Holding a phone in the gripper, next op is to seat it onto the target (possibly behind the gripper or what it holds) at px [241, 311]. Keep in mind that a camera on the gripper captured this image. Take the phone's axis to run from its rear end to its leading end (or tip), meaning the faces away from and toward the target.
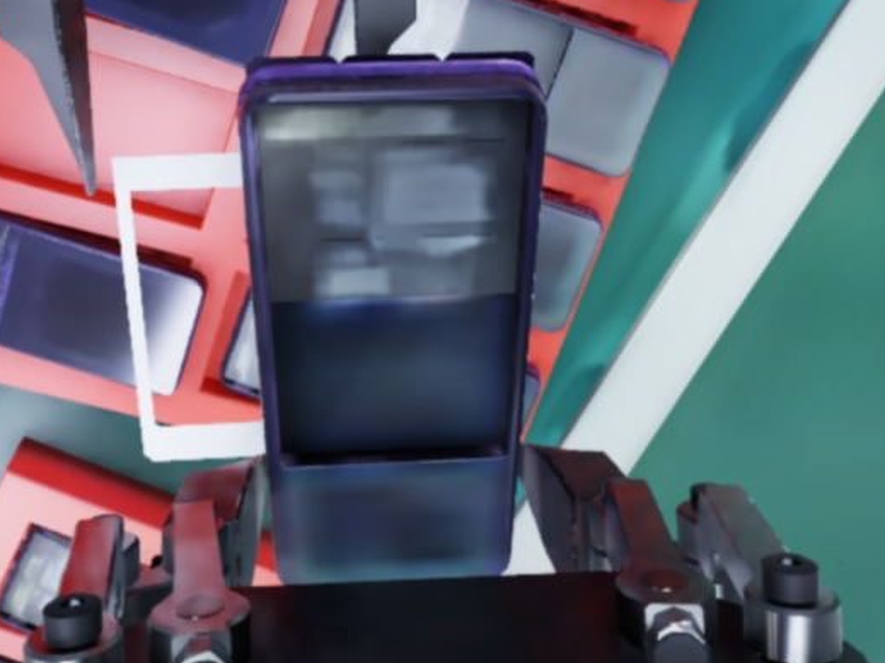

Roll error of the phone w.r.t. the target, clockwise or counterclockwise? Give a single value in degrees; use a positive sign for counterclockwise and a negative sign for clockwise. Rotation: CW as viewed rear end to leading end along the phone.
-1
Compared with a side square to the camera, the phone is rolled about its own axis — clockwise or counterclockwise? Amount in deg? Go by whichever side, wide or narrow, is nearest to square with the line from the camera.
4° clockwise
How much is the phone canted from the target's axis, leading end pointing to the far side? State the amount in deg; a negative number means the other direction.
-13
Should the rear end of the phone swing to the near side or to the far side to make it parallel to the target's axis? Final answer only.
near side
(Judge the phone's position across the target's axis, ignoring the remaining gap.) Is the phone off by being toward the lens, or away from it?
Toward the lens, 4.5 mm.
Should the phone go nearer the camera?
No
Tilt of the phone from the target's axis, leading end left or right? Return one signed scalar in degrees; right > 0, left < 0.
-2
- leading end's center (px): [391, 335]
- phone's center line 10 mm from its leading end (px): [393, 369]
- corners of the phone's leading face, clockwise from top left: [237, 56], [541, 49], [503, 538], [278, 550]
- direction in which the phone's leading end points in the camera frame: [-0.06, -0.48, 0.87]
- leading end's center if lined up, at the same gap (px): [233, 345]
